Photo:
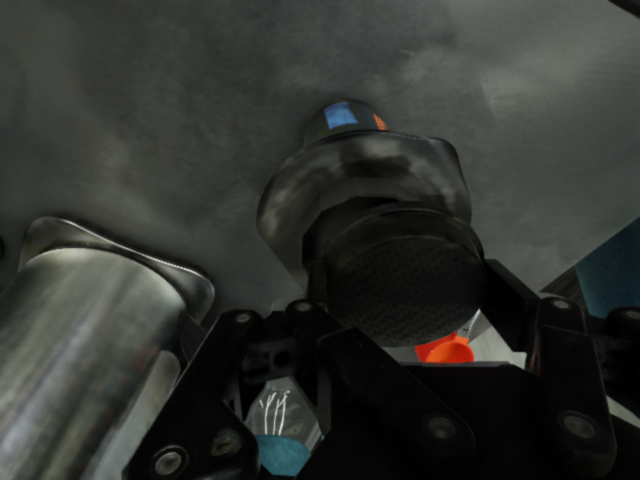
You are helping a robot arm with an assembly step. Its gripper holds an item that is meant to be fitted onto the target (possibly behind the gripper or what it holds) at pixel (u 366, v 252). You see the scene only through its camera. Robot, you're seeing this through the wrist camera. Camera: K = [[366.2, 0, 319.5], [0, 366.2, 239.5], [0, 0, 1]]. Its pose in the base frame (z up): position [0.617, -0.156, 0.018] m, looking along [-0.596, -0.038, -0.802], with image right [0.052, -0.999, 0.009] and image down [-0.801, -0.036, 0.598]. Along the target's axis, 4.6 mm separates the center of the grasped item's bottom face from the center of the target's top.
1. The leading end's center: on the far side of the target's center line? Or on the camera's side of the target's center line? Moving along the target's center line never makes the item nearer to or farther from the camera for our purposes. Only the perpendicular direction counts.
far side
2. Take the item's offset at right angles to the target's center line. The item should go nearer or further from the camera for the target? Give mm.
Nearer, 10 mm.
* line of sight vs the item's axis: 44.3°
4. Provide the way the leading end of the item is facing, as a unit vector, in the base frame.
[0.03, -0.01, -1.00]
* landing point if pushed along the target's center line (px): [396, 263]
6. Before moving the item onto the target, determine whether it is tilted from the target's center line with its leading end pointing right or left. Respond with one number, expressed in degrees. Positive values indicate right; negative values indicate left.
+0.8
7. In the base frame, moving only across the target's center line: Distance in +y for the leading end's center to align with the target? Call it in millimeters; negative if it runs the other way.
+15
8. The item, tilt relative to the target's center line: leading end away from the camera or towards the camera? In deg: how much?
towards, 1.4°
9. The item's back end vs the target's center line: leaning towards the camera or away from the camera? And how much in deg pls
away, 1.4°
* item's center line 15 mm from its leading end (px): [404, 293]
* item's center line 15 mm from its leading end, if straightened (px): [404, 293]
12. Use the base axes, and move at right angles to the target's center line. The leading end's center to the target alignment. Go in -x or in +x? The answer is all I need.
+x
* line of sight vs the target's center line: 39.4°
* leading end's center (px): [398, 269]
